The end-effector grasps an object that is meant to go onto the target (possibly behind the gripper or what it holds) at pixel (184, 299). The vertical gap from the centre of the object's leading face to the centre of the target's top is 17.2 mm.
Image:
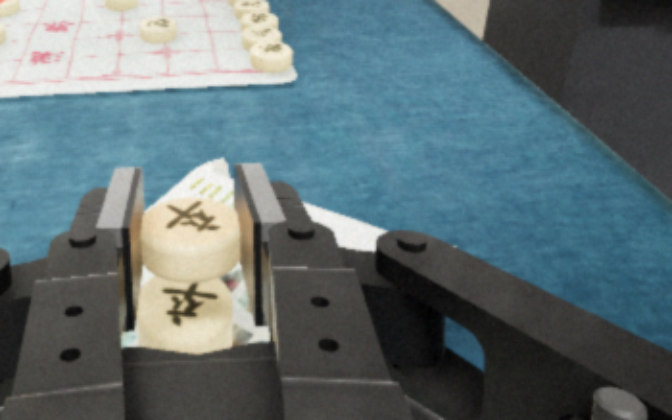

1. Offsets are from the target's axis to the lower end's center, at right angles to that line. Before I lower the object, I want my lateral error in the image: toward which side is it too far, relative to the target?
The right.
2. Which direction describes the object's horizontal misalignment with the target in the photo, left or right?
Right
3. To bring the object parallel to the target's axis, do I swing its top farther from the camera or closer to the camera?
Closer
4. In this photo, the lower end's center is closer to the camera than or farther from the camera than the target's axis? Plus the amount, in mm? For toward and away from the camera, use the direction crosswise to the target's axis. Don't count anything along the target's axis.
2.2 mm closer
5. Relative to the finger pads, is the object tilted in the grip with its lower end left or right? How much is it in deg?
0°
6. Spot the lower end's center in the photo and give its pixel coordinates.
(191, 255)
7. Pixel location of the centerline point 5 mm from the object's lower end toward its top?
(190, 236)
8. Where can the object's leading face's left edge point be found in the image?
(139, 256)
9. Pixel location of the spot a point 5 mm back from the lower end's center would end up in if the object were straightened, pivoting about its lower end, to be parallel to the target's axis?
(190, 239)
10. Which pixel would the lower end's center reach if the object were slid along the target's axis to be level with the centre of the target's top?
(192, 306)
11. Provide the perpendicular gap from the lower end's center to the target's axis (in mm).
3.1
